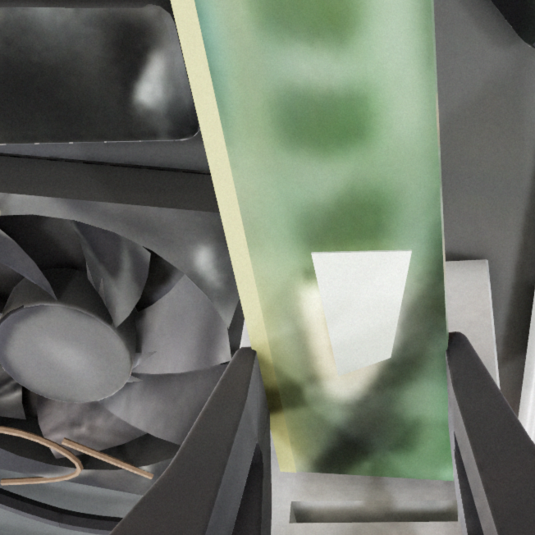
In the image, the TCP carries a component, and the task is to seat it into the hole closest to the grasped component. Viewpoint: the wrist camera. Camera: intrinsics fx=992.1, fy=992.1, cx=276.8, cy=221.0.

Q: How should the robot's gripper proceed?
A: Roll the component 4° counterclockwise, as seen from its rear end. Then guide it straight in.

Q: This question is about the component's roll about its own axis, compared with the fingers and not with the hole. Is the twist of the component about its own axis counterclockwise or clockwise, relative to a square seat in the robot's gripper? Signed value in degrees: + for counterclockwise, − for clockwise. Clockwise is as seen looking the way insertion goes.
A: -8
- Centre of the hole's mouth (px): (372, 511)
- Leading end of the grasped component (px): (366, 467)
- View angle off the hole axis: 33°
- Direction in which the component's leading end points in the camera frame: [0.14, 0.76, 0.64]
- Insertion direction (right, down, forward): [0.16, 0.75, 0.64]
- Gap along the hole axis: 13.8 mm
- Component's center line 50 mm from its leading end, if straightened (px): (331, 257)
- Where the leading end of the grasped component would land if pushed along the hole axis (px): (373, 511)
